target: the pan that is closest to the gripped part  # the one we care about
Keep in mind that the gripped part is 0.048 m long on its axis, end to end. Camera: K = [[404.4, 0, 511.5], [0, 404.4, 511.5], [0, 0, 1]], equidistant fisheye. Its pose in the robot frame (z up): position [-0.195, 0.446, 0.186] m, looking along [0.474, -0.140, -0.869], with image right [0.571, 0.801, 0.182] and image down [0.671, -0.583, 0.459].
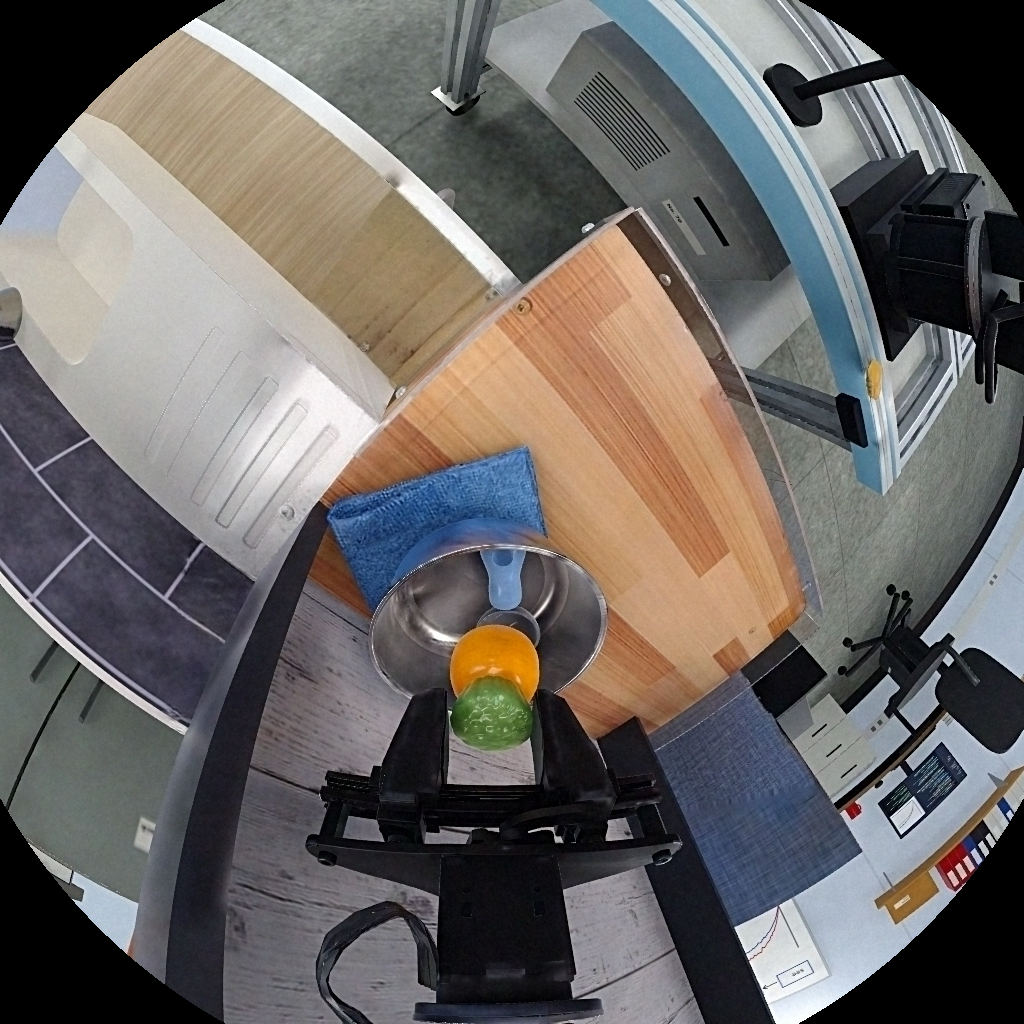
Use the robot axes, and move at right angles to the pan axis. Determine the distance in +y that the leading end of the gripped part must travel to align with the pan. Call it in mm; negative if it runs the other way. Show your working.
Move right ≈ 0.0 mm, along [0.49, 0.87, 0.00]
Move away from the camera ≈ 1.0 mm, along [0.87, -0.49, 0.00]
y: 0.0 × 0.87 + 1.0 × -0.49 = -0.5 mm
Answer: -0.5

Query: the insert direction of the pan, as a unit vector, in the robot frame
[0.00, 0.00, -1.00]

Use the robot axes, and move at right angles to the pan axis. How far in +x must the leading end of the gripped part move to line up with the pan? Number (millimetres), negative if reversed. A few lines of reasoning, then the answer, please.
Move right ≈ 0.0 mm, along [0.49, 0.87, 0.00]
Move away from the camera ≈ 1.0 mm, along [0.87, -0.49, 0.00]
x: 0.0 × 0.49 + 1.0 × 0.87 = 0.9 mm
Answer: 0.9

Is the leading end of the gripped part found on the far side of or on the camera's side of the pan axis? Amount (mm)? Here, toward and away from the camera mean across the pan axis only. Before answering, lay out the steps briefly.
Leading end at [495, 654], pan at [493, 647]
Gap along the axis ≈ 5.9 mm
Pushed straight in, it lands at [493, 645]
Its miss has a component of 1.4 px towards the camera
Scale that way ≈ 1.43 px/mm
Offset = 1.4 / 1.43 = 1.0 mm
Answer: camera's side, 1.0 mm

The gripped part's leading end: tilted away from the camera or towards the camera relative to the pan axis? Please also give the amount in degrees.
away, 11 degrees

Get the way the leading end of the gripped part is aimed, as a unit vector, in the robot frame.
[0.24, 0.02, -0.97]

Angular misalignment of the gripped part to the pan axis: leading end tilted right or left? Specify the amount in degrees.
right, 8 degrees

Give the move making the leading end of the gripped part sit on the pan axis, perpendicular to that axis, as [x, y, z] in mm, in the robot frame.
[0.9, -0.5, 0.0]

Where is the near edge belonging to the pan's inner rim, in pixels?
[474, 551]

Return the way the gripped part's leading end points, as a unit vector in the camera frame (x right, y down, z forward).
[-0.02, -0.30, 0.95]

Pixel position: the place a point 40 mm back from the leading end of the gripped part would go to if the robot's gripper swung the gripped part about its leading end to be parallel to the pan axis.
[510, 726]

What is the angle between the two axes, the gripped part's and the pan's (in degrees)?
14 degrees
